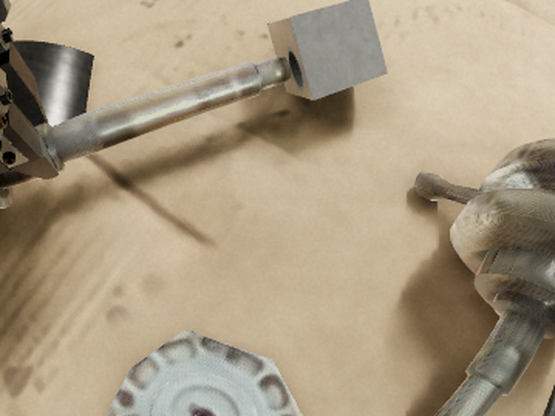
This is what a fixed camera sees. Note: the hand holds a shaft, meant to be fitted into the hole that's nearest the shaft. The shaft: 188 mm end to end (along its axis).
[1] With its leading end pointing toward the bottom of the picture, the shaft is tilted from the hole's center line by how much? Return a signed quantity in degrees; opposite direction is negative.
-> 0.9

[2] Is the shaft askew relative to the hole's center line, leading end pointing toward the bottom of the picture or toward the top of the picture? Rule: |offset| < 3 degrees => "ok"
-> ok

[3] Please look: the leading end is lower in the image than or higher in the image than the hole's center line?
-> Higher

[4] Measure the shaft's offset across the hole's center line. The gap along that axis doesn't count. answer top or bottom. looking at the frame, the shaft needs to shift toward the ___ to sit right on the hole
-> bottom

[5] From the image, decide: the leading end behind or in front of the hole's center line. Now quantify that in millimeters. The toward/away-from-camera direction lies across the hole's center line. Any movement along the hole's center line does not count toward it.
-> Unclear from this view: somewhere between 8 mm in front and 3 mm behind. A closer look or another angle would help.
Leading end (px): [287, 68]
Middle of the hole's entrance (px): [295, 69]
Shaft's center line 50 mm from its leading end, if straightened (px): [187, 101]
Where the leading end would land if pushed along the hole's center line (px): [294, 66]
